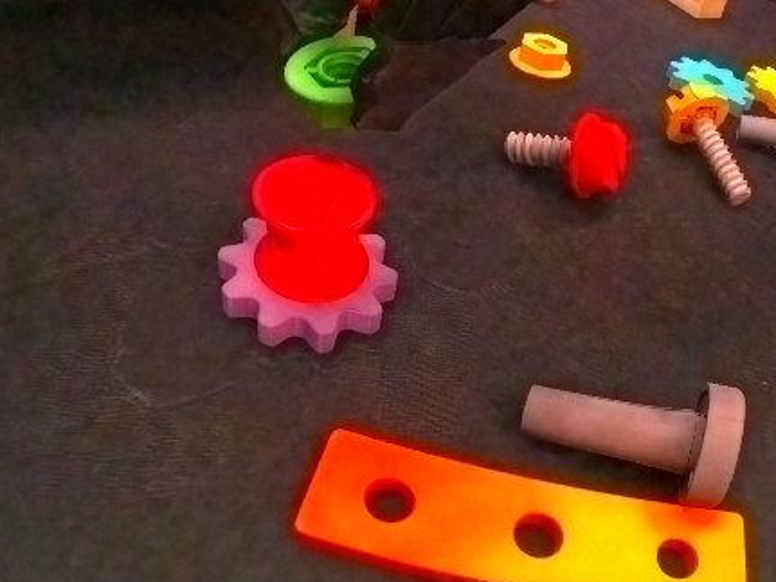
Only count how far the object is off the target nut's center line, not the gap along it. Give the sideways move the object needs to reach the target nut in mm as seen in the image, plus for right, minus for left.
-6.7 mm
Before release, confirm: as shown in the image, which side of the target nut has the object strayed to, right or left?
Right
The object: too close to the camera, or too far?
Too far
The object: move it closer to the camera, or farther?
Closer
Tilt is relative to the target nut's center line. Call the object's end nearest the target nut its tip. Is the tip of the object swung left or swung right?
It's swung right.
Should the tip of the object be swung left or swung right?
It should be swung left.
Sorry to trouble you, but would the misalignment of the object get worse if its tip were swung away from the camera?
Yes
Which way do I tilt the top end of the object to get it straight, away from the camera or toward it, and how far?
Away from the camera, 5 degrees
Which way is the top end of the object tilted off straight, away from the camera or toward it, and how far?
Toward the camera, 5 degrees
